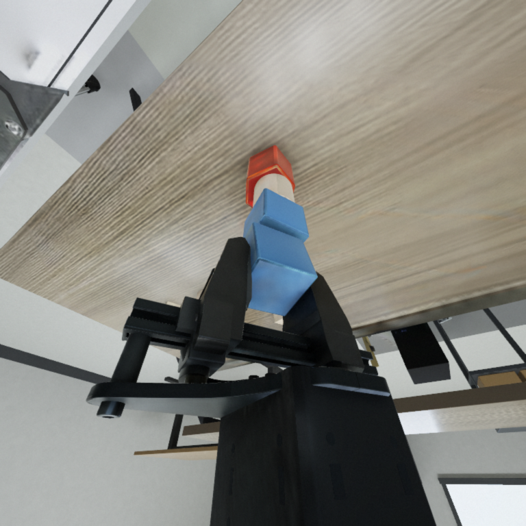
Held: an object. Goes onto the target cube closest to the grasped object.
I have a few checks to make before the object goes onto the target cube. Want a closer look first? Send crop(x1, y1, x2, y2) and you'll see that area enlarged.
crop(220, 190, 350, 320)
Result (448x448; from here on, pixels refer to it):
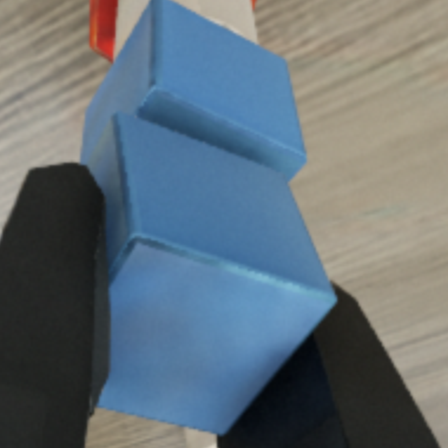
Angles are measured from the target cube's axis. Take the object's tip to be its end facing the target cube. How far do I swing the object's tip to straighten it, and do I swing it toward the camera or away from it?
5°, toward the camera
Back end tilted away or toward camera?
toward
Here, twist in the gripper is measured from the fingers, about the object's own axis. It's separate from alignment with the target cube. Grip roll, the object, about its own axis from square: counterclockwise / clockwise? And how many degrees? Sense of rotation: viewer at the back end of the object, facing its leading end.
0 degrees
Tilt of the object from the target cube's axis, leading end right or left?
left
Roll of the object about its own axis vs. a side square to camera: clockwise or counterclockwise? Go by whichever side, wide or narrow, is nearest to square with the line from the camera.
clockwise
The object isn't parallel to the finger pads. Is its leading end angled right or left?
left
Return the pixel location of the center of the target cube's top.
(187, 188)
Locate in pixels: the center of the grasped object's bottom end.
(159, 215)
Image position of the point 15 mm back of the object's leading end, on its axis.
(171, 278)
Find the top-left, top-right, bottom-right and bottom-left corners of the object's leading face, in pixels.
(114, 105), (288, 172), (195, 303), (36, 256)
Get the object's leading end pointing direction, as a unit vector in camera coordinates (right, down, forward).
[-0.11, -0.64, 0.76]
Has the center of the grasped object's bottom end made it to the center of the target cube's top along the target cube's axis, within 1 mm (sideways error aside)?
no
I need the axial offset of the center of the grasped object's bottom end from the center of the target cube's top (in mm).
5.8
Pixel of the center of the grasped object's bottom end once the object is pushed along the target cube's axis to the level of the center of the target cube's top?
(159, 191)
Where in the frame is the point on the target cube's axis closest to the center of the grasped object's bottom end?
(188, 212)
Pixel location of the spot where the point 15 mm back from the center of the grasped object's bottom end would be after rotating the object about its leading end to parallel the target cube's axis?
(159, 285)
